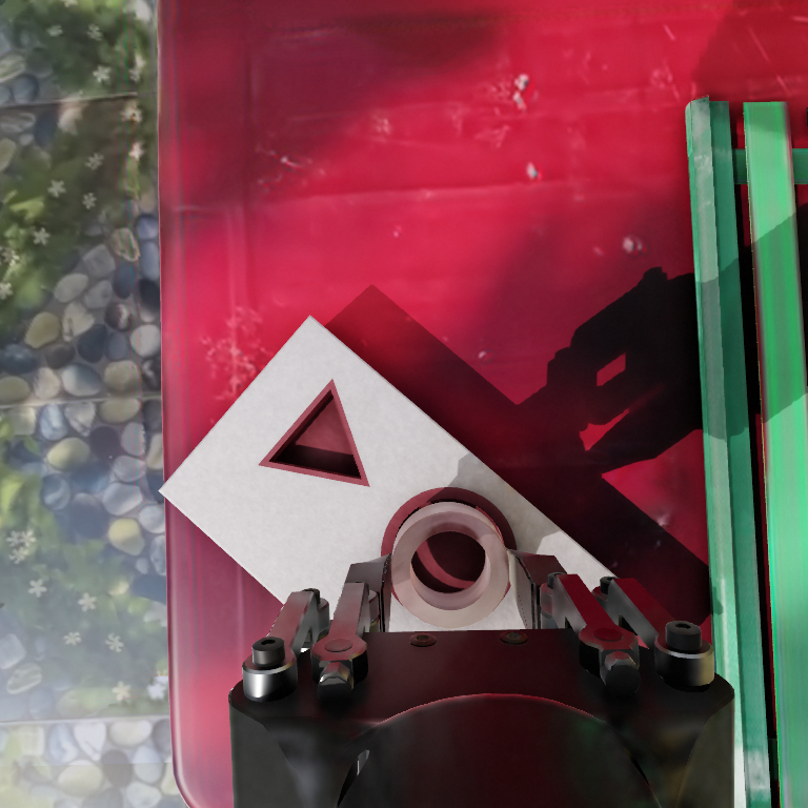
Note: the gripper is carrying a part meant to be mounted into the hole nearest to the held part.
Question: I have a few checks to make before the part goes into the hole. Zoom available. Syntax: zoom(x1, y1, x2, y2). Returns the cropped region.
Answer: zoom(340, 430, 530, 620)
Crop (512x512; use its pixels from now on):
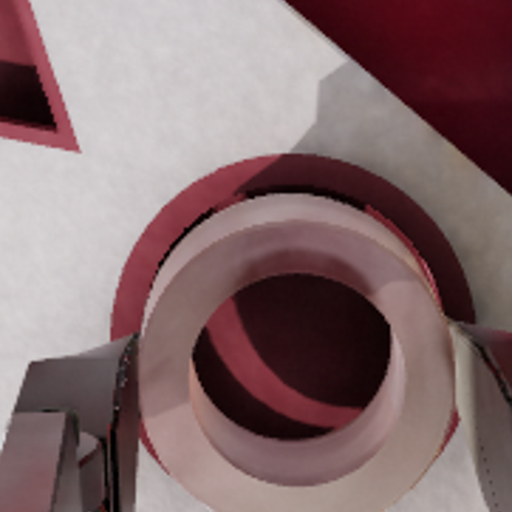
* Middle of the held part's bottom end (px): [290, 341]
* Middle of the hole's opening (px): [292, 338]
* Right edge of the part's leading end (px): [440, 341]
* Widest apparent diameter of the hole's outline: 311 px
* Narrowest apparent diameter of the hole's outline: 303 px
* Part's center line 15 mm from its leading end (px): [296, 376]
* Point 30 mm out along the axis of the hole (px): [298, 382]
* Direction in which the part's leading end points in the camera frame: [0.02, -0.06, 1.00]
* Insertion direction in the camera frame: [0.05, 0.06, 1.00]
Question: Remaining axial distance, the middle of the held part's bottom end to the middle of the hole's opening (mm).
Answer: Can't tell exactly from nearly end-on: roughly 0 to 20 mm. A look from the side would settle it.
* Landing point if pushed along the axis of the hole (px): [290, 335]
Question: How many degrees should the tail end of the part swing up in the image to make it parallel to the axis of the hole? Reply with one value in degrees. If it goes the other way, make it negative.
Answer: 7
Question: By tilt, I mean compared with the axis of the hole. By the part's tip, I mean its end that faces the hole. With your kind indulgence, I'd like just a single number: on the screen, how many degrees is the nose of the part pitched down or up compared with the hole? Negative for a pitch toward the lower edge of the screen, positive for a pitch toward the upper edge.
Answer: +7°
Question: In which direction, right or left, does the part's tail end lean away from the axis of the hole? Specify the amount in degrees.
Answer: Right, 1 degree
